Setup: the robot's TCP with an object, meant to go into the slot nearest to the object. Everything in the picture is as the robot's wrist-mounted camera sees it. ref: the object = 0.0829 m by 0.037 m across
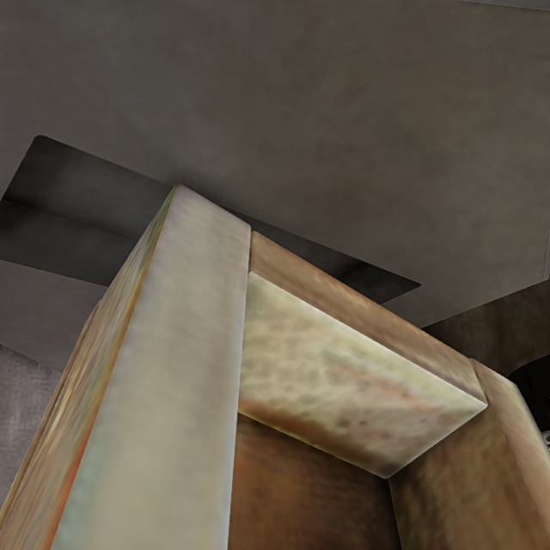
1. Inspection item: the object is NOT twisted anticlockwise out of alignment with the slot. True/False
False
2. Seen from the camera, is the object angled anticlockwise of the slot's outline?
Yes
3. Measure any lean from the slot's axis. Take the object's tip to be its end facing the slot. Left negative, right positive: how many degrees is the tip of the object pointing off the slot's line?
2°
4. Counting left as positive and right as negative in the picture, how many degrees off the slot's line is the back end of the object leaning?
2°
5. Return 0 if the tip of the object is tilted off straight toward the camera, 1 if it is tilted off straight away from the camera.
1
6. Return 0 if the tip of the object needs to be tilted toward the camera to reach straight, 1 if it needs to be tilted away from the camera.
0
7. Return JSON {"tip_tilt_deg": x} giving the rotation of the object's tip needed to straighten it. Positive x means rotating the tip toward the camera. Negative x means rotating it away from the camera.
{"tip_tilt_deg": 27}
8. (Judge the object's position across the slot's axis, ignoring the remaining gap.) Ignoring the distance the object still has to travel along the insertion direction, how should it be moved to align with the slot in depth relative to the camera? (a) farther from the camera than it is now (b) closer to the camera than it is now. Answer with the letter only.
b
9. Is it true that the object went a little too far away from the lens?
Yes
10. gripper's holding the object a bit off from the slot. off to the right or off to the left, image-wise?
to the right
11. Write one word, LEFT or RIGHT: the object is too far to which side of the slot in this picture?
RIGHT
